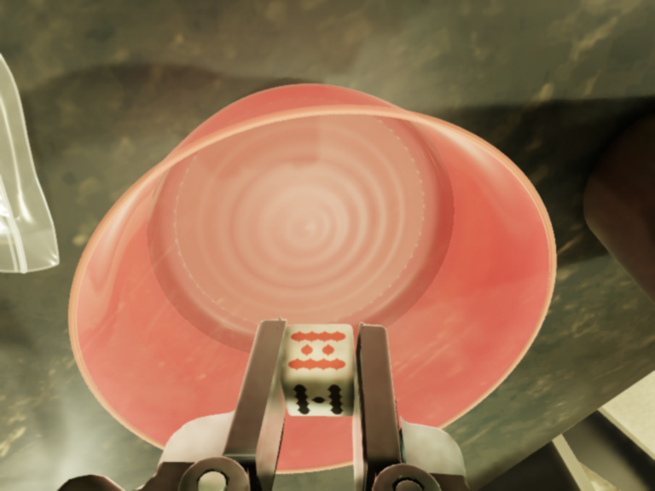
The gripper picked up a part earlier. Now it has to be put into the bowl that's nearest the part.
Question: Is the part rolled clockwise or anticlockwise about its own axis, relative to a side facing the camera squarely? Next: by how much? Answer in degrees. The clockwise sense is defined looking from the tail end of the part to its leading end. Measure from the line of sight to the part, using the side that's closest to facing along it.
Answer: anticlockwise, 6°
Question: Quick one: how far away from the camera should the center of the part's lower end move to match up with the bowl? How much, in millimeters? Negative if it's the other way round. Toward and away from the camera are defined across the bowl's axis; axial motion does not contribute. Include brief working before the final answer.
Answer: Leading end at (321, 342), bowl at (326, 333)
Gap along the axis ≈ 3.0 mm
Pushed straight in, it lands at (319, 333)
Its miss has a component of 1.1 px nearer to the camera
Scale that way ≈ 2.83 px/mm
Offset = 1.1 / 2.83 = 0.4 mm
Answer: 0.4
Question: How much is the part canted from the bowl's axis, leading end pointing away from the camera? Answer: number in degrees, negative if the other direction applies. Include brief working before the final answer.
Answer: Leading end at (321, 342)
10 mm back along its center line: (319, 377)
If it were straight, that would be at (328, 373)
The difference has a component of 2.9 px further from the camera
At about 2.86 px/mm, that's 2.9 / 2.86 = 1.0 mm
Its tail end leans asin(1.0 / 10) = 6° that way, so its leading end points nearer to the camera
Answer: -6
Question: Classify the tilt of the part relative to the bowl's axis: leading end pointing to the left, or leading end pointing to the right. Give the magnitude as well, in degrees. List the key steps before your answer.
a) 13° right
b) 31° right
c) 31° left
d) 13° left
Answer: Leading end at (321, 342)
10 mm back along its center line: (319, 377)
If it were straight, that would be at (328, 373)
The difference has a component of 9.7 px to the left
At about 4.33 px/mm, that's 9.7 / 4.33 = 2.2 mm
Its tail end leans asin(2.2 / 10) = 13° that way, so its leading end points to the right
Answer: a
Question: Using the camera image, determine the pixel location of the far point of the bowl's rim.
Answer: (354, 462)
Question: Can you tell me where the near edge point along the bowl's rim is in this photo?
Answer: (278, 117)
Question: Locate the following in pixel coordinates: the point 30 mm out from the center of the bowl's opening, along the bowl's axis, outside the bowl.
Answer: (350, 435)
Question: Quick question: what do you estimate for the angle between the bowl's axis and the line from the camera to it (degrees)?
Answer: 46°
